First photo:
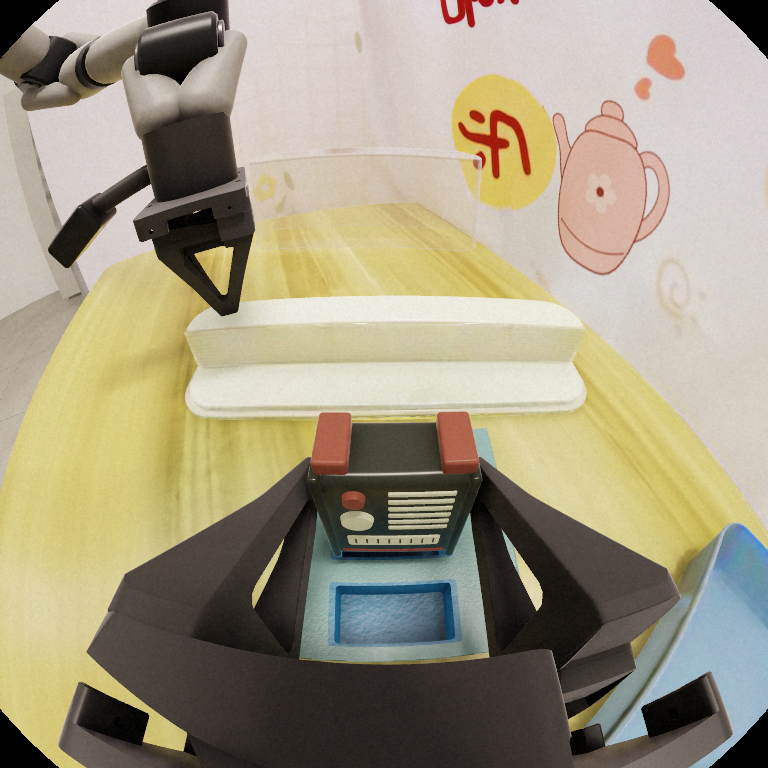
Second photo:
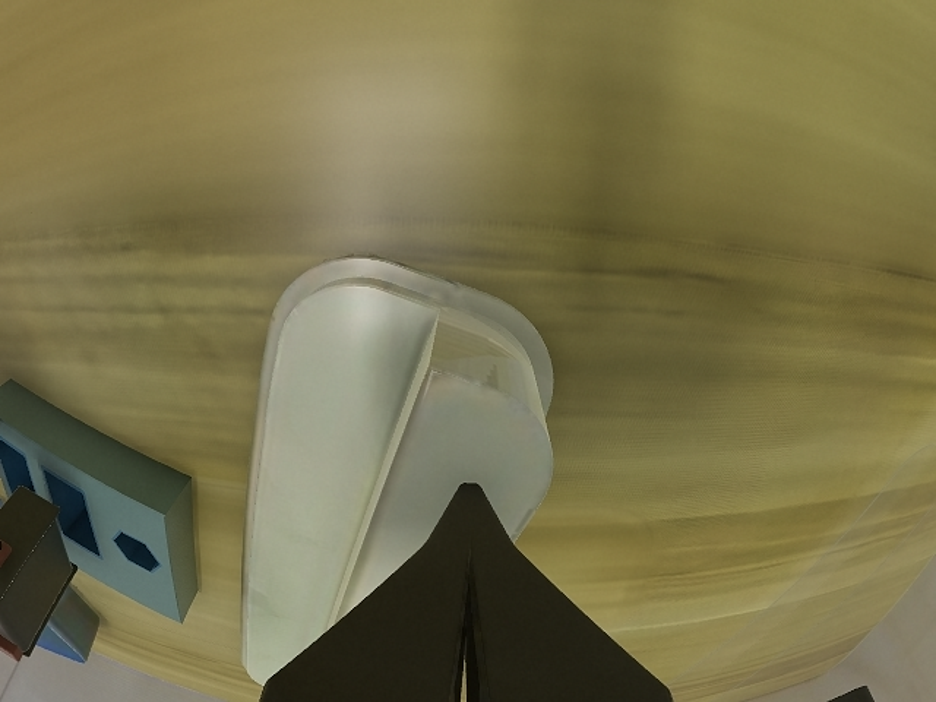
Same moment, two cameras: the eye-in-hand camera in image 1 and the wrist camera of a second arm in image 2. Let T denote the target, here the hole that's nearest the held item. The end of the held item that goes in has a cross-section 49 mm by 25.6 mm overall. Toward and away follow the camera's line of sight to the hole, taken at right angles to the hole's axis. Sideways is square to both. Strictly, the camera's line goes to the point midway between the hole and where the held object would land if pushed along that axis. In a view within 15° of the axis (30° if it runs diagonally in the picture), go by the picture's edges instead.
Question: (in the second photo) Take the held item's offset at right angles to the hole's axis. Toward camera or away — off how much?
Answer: 3.1 mm away from the camera.

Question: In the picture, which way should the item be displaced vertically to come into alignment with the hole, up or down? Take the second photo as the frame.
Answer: Down

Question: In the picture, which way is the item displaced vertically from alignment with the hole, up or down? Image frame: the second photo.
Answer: Up

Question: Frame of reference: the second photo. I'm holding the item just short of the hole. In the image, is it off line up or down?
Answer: up

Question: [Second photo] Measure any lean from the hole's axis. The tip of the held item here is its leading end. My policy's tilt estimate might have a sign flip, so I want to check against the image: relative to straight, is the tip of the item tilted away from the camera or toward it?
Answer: The tip is tilted away from the camera.

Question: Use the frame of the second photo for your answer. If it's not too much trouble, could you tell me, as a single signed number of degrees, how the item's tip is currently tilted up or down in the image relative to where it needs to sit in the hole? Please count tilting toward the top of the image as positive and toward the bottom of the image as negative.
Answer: +3°
